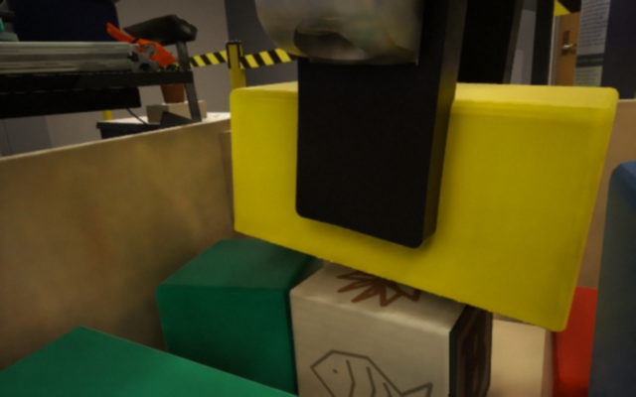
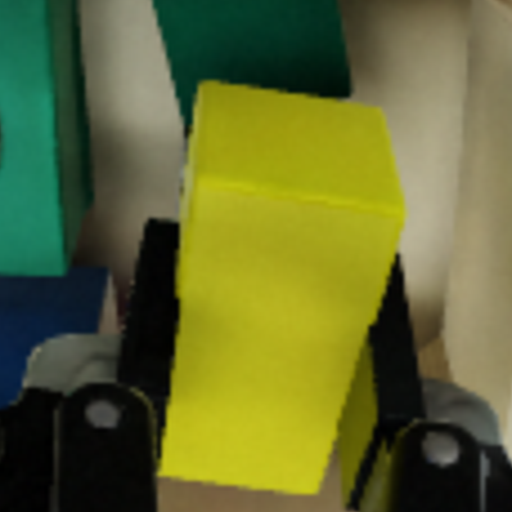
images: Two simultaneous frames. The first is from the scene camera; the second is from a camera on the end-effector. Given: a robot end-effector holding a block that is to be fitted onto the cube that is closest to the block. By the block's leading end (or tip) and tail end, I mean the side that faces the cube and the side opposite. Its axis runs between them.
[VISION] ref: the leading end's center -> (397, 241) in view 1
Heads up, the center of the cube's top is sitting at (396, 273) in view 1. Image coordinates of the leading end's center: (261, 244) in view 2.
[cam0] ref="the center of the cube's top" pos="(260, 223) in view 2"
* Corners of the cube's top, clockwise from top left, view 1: (285, 290), (363, 236), (497, 258), (450, 334)
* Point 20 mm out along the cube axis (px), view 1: (394, 173)
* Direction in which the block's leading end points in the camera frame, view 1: [0.00, 0.95, 0.33]
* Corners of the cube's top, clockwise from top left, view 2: (182, 133), (364, 157), (331, 304), (163, 285)
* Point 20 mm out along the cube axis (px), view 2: (261, 287)
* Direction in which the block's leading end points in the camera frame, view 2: [0.03, -0.54, 0.84]
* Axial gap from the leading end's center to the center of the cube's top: 0.007 m
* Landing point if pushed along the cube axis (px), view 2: (261, 225)
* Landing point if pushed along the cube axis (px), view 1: (398, 273)
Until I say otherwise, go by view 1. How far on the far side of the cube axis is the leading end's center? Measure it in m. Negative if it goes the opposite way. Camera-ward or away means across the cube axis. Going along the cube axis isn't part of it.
0.000
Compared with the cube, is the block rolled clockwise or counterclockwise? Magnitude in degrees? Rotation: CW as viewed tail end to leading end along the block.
1 degree clockwise
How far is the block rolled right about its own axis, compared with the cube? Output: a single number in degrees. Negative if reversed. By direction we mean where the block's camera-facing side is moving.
-1
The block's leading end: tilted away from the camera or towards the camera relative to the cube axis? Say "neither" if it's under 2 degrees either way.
Away
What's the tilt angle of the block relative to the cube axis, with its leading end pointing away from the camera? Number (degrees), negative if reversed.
3
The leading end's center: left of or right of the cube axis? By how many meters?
0.000 m
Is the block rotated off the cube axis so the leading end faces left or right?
Left
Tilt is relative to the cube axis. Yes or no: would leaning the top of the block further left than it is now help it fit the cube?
yes
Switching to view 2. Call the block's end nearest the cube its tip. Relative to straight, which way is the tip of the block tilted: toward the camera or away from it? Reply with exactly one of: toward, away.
toward
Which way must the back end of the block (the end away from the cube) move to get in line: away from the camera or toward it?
Toward it
